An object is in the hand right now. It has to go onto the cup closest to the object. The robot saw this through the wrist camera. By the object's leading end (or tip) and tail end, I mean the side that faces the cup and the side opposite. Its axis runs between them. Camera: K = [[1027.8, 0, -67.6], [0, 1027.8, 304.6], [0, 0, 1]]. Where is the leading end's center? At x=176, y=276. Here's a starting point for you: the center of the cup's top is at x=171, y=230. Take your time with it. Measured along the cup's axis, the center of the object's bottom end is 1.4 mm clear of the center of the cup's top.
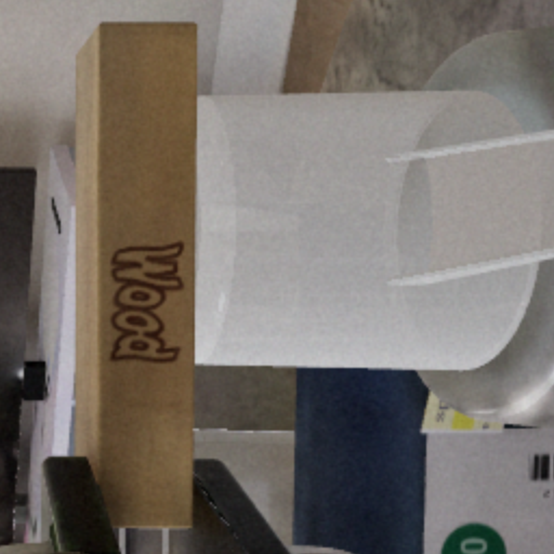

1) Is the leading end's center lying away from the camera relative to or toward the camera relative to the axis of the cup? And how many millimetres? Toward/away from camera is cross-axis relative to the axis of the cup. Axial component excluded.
Toward, 9.5 mm
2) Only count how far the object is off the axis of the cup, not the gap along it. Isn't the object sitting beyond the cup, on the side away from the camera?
No
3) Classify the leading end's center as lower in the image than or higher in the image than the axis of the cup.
Lower
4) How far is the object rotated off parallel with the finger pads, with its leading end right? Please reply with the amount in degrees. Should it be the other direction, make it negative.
+89
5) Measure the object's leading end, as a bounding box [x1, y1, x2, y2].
[157, 21, 198, 529]
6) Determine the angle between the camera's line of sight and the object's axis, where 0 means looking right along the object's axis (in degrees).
77°
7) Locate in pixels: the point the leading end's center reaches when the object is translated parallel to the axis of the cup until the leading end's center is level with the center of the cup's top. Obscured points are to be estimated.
x=185, y=276
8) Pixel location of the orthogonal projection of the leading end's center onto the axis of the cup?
x=162, y=230
